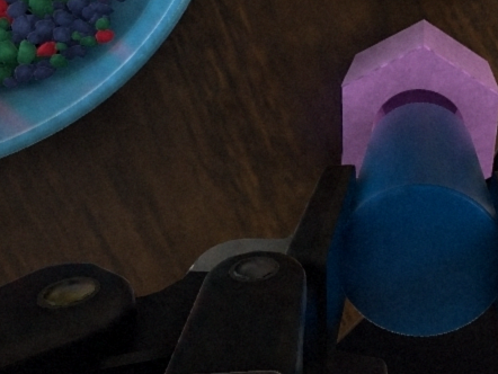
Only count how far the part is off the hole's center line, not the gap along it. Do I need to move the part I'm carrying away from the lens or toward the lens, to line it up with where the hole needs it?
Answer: I need to move it away from the lens.
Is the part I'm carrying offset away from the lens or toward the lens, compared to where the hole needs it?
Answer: It's offset toward the lens.
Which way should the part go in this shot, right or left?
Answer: It should go left.
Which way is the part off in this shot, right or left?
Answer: It's off to the right.
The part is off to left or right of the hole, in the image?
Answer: Right
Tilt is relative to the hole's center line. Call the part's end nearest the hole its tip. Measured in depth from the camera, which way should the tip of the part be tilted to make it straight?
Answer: Toward the camera
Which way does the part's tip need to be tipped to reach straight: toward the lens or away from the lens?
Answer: Toward the lens, by 6°.
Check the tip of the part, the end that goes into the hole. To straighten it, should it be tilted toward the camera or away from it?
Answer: Toward the camera
